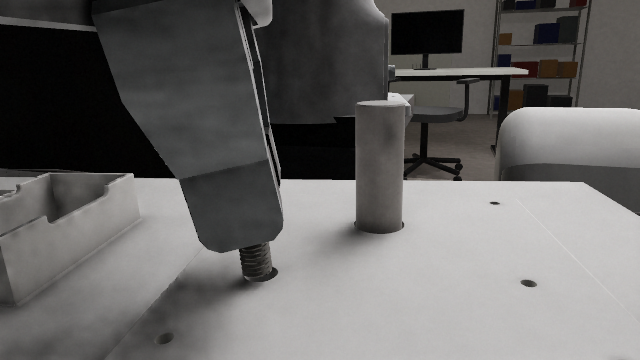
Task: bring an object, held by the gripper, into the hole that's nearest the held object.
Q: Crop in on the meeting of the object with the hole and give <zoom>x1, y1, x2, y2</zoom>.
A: <zoom>230, 200, 330, 300</zoom>
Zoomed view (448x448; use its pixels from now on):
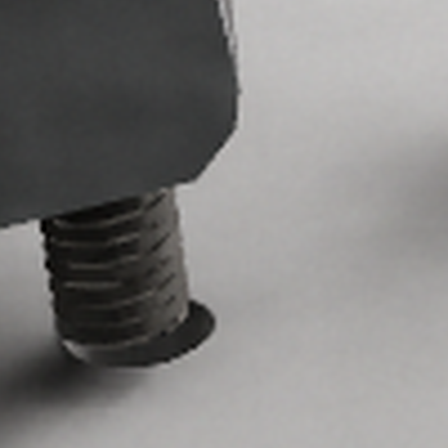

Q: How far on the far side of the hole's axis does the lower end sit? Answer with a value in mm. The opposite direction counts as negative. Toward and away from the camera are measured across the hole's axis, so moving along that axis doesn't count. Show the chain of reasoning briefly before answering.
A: Lower end at (123,317), hole at (140,328)
Gap along the axis ≈ 1.9 mm
Pushed straight in, it lands at (125,346)
Its miss has a component of 16.6 px closer to the camera
Scale that way ≈ 8.04 px/mm
Offset = 16.6 / 8.04 = 2.1 mm
Final answer: -2.1

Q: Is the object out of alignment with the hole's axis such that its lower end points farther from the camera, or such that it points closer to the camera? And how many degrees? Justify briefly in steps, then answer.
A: Lower end at (123,317)
10 mm back along its center line: (101,165)
If it were straight, that would be at (111,162)
The difference has a component of 1.6 px closer to the camera
At about 6.86 px/mm, that's 1.6 / 6.86 = 0.2 mm
Its top leans asin(0.2 / 10) = 1° that way, so its lower end points farther from the camera
Final answer: farther, 1°

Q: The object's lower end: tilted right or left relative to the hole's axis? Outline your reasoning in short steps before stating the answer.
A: Lower end at (123,317)
10 mm back along its center line: (101,165)
If it were straight, that would be at (111,162)
The difference has a component of 10.3 px left
At about 17.47 px/mm, that's 10.3 / 17.47 = 0.6 mm
Its top leans asin(0.6 / 10) = 3° that way, so its lower end points right
Final answer: right
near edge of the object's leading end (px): (126,352)
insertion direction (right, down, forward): [0.03, 0.96, 0.28]
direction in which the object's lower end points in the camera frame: [0.08, 0.95, 0.31]
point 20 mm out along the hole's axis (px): (117,18)
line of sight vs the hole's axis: 62°
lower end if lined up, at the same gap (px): (137,299)
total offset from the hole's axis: 2.3 mm
